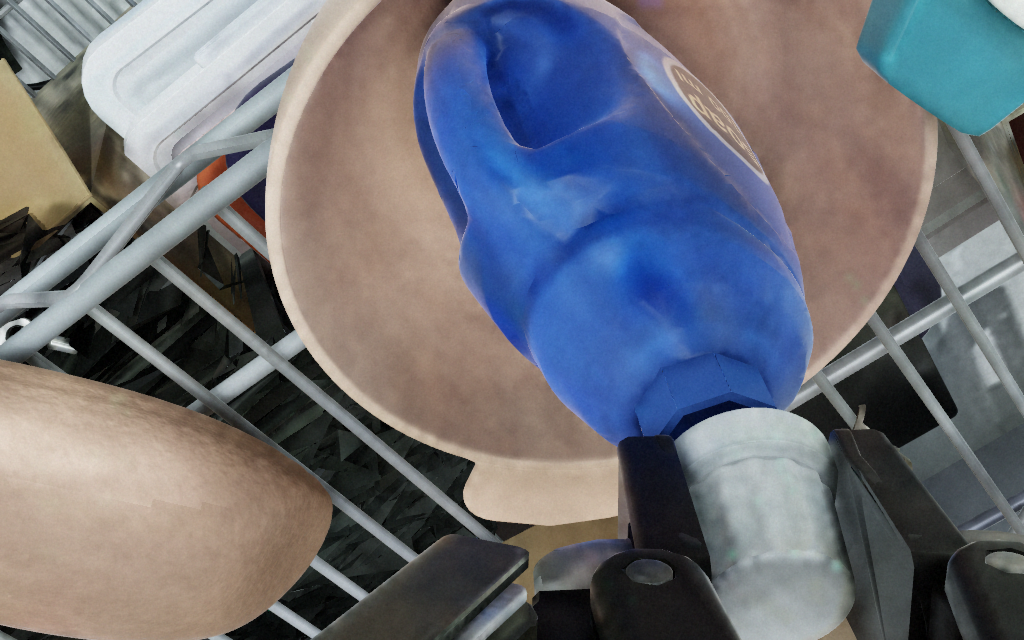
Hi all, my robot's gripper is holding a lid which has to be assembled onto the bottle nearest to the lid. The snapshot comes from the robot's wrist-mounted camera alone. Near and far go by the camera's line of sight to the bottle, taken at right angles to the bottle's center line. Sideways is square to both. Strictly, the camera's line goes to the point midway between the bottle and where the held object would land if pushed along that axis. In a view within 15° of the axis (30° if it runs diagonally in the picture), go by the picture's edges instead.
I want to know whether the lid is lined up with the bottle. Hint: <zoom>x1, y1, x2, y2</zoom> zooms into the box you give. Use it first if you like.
<zoom>600, 290, 920, 610</zoom>
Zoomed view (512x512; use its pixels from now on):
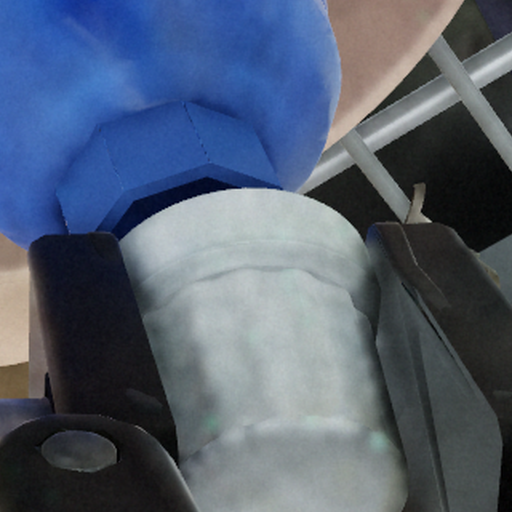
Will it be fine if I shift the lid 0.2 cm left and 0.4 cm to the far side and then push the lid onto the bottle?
Not yet. That move goes the wrong way. Swing the lid's rear end 6 deg right, pivoting on its leading end. Shift the lid 0.2 cm left and 0.4 cm to the near side. Then guide it straight on.
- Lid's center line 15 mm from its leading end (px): [263, 424]
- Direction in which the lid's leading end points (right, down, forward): [-0.04, -0.63, 0.78]
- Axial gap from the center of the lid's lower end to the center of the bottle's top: 0.2 cm
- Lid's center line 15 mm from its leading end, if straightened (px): [281, 419]
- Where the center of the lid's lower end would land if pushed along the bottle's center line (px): [219, 270]
